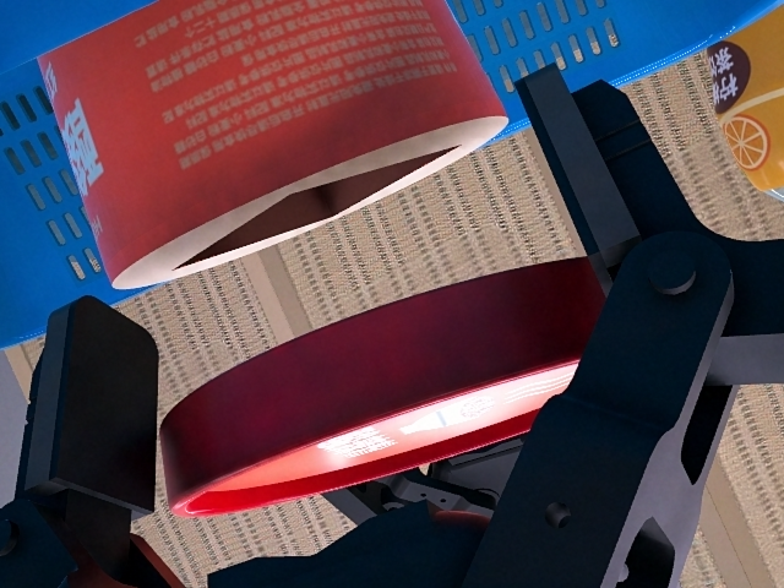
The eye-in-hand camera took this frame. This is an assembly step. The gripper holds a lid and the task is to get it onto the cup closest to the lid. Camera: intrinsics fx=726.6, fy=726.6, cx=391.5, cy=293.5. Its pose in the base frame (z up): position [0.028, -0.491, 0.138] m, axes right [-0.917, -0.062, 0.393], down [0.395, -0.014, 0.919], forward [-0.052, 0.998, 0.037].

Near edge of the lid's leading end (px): (421, 291)
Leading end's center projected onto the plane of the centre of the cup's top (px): (345, 178)
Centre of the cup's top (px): (316, 208)
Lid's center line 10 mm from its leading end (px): (439, 410)
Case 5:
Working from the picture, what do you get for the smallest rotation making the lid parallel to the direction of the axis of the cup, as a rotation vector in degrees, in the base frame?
[-19, -7, 0]
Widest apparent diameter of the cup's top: 429 px
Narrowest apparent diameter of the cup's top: 51 px
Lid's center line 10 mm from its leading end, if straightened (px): (443, 408)
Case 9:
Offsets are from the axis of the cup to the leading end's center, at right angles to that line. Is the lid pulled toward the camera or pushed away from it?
pulled
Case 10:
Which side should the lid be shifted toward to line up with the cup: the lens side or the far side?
the far side
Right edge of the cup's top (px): (505, 127)
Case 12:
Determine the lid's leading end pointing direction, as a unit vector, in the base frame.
[-0.12, 0.32, -0.94]
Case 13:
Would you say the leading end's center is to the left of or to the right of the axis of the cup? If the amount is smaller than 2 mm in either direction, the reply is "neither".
Right
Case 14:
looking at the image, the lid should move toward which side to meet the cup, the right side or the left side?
the left side
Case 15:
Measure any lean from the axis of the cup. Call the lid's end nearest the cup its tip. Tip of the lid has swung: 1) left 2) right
2
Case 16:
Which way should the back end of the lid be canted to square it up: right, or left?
It should be canted right.
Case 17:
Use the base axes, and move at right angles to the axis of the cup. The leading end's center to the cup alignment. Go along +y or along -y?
+y
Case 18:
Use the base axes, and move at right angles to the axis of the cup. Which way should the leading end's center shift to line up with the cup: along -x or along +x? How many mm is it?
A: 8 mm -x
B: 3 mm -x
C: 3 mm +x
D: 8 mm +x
D
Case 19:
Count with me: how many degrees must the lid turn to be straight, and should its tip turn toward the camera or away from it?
19.3 degrees, toward the camera.
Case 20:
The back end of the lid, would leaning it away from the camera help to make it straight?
Yes
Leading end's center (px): (426, 367)
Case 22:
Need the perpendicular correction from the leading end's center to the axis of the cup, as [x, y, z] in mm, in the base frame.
[8.5, 31.1, 0.0]
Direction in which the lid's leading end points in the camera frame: [-0.28, -0.91, 0.30]
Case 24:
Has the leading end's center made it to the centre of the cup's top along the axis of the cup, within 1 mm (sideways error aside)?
No
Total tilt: 20.2 deg
